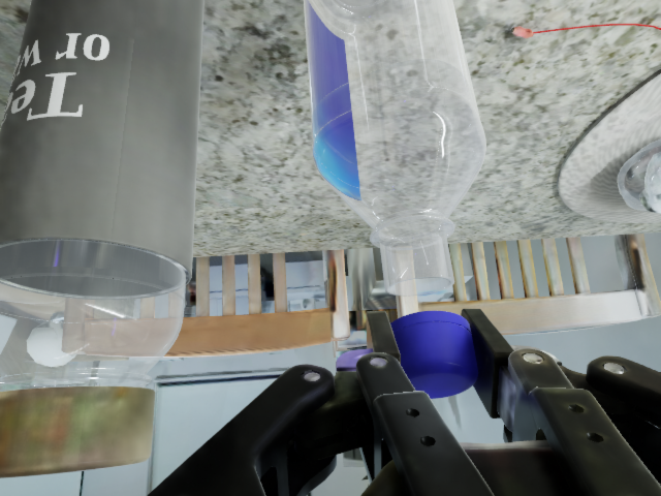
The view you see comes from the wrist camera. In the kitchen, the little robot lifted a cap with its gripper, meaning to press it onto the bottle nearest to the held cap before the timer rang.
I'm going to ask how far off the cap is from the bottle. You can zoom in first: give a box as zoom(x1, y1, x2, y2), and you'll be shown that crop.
zoom(330, 240, 510, 420)
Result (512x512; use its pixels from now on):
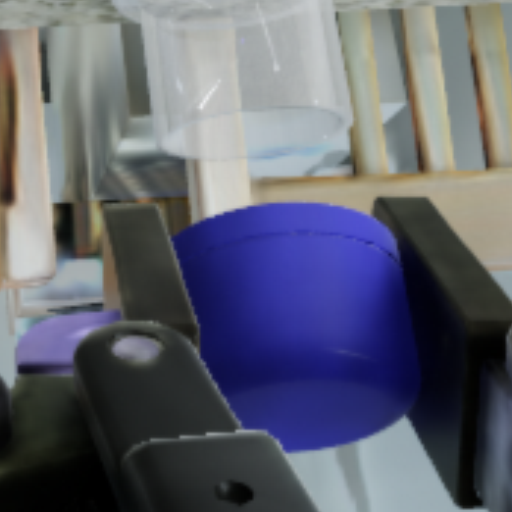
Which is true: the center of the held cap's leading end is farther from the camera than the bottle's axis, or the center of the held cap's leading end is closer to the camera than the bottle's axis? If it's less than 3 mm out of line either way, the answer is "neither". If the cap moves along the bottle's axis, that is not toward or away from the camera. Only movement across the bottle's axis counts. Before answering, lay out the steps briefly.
Leading end at (272, 261), bottle at (253, 133)
Gap along the axis ≈ 16.4 mm
Pushed straight on, it lands at (253, 134)
Its miss has a component of 0.6 px farther from the camera
Scale that way ≈ 2.05 px/mm
Offset = 0.6 / 2.05 = 0.3 mm
=> neither
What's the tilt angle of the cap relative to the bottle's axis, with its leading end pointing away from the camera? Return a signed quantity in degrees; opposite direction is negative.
17
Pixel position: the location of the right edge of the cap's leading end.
(396, 246)
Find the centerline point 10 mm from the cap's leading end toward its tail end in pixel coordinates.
(284, 336)
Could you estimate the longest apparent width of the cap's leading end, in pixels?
245
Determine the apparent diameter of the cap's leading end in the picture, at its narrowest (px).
111
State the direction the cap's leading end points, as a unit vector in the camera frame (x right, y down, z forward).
[-0.01, -0.79, 0.62]
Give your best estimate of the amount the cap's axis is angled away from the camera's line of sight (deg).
63
